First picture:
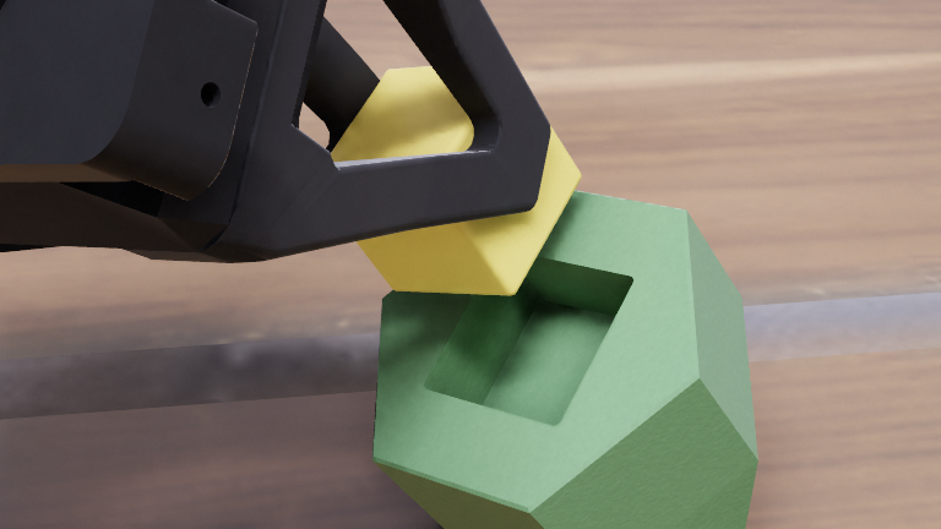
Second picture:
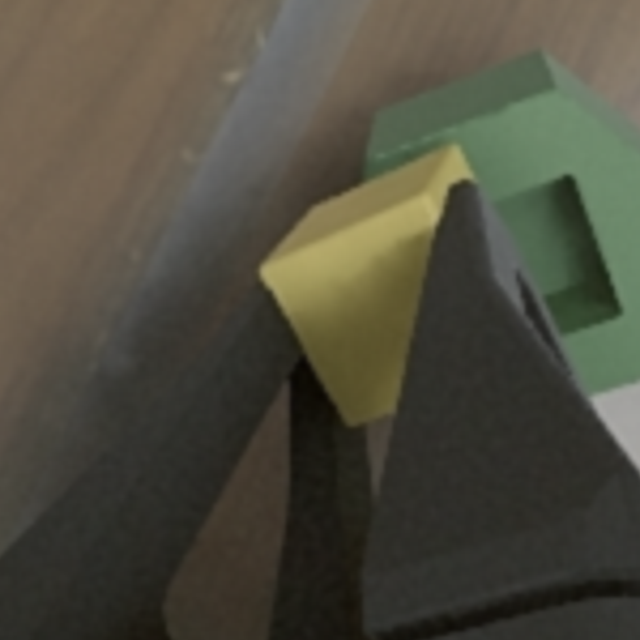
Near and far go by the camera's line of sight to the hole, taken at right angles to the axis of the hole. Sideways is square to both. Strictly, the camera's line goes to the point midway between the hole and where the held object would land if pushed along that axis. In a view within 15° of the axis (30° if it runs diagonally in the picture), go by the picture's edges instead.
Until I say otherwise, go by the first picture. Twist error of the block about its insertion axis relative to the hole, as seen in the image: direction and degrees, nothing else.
counterclockwise 5.9°
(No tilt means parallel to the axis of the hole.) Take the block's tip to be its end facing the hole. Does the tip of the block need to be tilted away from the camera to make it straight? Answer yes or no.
yes
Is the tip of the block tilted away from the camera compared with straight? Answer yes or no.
no
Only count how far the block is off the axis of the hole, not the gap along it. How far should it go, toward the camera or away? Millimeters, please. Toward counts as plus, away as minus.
+17.2 mm
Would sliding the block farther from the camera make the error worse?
Yes
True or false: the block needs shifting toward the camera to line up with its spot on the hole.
True
